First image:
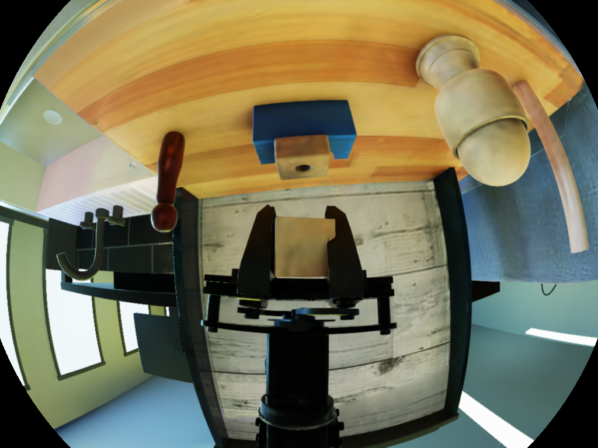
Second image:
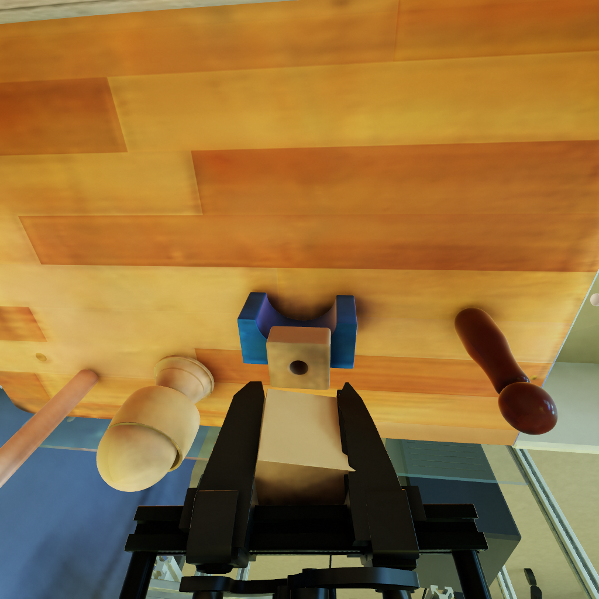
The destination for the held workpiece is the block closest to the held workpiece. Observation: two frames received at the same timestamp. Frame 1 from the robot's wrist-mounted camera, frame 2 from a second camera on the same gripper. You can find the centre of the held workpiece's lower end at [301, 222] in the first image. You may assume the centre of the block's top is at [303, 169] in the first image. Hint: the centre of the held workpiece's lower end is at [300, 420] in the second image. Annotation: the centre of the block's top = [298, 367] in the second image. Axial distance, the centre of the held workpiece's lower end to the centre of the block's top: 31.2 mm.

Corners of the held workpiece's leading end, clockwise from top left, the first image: [276, 216], [335, 218], [320, 227], [272, 225]
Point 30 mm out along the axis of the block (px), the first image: [308, 219]
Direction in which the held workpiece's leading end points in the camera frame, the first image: [0.01, -0.99, 0.17]
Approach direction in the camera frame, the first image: [-0.09, -0.97, 0.21]
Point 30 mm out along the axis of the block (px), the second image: [290, 419]
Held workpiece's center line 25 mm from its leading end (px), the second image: [299, 483]
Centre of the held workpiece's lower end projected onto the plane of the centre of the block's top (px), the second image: [306, 365]
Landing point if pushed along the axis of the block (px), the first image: [296, 171]

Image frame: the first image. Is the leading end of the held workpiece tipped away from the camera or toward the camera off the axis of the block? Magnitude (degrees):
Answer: Toward, 2°

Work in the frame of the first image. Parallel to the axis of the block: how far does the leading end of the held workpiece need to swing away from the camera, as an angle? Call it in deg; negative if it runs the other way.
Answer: 2

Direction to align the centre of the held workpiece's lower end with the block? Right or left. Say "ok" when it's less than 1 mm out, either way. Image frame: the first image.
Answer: Right

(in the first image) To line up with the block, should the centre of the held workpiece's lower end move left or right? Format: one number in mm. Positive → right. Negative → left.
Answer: 4

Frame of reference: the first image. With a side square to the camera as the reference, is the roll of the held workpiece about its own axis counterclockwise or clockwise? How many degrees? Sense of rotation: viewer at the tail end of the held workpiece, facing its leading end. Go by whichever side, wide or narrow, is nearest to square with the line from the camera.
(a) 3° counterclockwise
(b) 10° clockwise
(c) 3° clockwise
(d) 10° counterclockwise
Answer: b

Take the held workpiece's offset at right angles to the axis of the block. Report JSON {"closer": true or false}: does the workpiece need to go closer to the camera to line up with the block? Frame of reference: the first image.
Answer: {"closer": true}

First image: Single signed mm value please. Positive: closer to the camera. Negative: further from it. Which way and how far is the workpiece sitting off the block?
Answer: -2

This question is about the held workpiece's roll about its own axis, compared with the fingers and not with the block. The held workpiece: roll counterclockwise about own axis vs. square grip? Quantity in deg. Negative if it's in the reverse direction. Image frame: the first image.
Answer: -11

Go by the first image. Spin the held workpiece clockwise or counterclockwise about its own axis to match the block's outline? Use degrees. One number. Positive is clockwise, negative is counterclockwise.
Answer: -11

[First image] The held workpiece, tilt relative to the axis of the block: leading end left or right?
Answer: Right

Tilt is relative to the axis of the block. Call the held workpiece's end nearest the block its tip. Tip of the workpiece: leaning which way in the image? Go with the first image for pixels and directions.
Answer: Right
